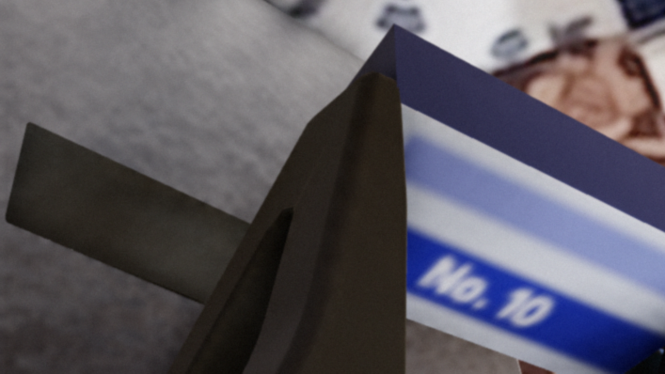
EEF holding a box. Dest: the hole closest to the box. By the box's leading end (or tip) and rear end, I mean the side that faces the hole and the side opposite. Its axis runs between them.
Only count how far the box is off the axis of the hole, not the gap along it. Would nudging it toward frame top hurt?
No
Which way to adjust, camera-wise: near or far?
Near.
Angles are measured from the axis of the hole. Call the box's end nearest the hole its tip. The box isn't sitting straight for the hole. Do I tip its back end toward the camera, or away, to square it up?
Away
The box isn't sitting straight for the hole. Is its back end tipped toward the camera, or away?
Toward
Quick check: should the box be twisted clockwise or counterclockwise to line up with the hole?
counterclockwise
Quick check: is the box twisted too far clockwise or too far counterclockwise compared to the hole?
clockwise
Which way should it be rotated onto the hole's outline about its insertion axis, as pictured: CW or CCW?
CCW
